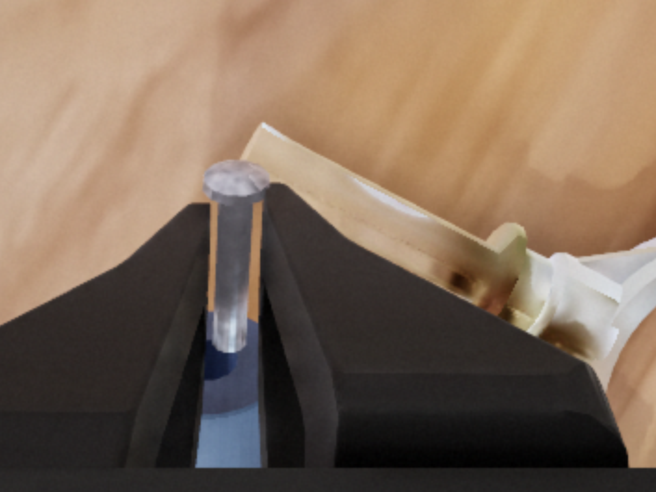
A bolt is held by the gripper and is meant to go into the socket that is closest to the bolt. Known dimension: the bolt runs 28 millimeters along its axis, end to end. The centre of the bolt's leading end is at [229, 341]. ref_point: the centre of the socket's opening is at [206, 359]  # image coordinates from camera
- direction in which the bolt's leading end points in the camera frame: [-0.09, 0.89, 0.45]
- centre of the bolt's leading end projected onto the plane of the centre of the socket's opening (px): [227, 382]

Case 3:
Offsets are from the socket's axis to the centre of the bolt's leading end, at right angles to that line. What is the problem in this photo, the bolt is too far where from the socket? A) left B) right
B

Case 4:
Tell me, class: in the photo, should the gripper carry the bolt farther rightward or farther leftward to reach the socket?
It should carry it farther leftward.

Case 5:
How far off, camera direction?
4.8 mm too close to the camera.
